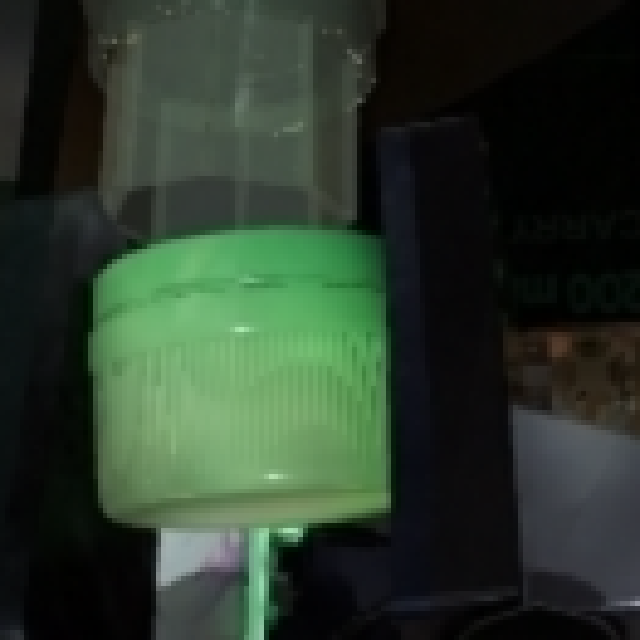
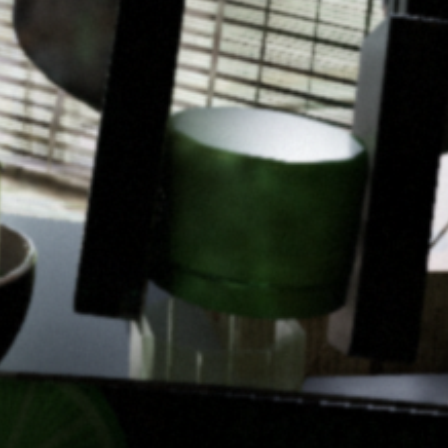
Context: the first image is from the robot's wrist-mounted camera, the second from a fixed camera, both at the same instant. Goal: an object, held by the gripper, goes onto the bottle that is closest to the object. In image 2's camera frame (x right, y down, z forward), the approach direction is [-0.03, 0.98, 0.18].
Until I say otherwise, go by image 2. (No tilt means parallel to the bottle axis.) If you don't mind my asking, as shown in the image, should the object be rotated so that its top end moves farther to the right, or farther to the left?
Its top end should move 5° farther to the left.
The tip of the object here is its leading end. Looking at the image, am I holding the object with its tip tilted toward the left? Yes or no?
Yes
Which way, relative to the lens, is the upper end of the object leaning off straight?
Toward the lens
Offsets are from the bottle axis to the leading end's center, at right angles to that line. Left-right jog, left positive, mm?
3 mm
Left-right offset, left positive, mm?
-3 mm
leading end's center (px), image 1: [256, 280]
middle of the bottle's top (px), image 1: [224, 219]
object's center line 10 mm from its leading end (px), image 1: [265, 409]
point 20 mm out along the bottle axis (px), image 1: [213, 469]
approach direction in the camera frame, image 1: [0.05, -0.92, 0.38]
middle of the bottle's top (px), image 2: [217, 323]
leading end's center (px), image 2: [245, 276]
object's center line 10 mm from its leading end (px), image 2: [257, 196]
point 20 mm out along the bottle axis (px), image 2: [224, 158]
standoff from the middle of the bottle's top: 6 mm
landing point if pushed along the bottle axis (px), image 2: [243, 321]
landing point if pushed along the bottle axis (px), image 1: [258, 212]
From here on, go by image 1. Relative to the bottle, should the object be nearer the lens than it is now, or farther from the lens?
Farther
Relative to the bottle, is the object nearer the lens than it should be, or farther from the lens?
Nearer
